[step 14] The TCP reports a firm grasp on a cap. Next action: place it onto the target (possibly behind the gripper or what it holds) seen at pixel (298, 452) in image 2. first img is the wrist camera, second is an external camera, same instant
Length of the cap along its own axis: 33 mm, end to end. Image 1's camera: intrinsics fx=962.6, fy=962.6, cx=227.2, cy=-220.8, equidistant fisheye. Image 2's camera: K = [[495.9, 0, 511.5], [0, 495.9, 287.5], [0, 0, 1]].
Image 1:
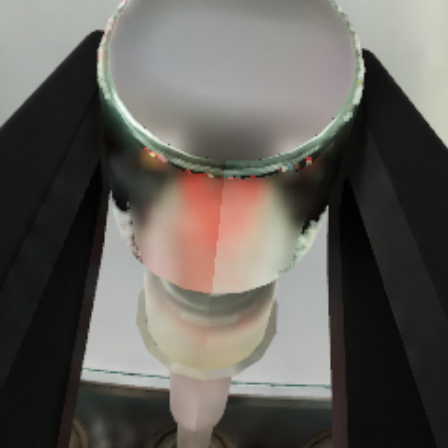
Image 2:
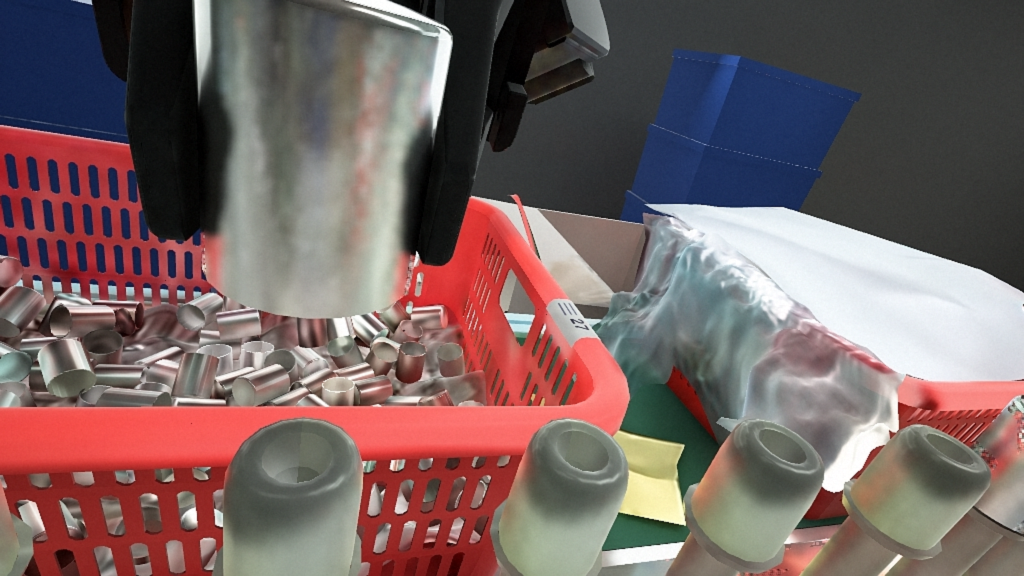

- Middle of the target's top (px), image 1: (212, 264)
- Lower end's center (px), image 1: (218, 197)
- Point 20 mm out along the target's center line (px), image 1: (218, 215)
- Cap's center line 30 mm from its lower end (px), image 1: (231, 65)
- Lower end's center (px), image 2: (314, 266)
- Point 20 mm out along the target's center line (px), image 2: (305, 346)
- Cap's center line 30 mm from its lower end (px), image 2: (333, 17)
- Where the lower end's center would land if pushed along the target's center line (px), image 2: (302, 442)
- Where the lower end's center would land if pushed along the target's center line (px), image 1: (209, 277)
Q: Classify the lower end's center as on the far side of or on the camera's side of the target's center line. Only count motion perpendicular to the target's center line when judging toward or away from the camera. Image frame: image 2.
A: Far side
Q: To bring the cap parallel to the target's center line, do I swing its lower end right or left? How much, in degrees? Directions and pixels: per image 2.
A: 0 degrees
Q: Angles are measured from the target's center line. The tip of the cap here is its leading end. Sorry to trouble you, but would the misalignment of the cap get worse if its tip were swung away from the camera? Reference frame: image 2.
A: Yes
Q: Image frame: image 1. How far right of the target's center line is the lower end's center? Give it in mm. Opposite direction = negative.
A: 0
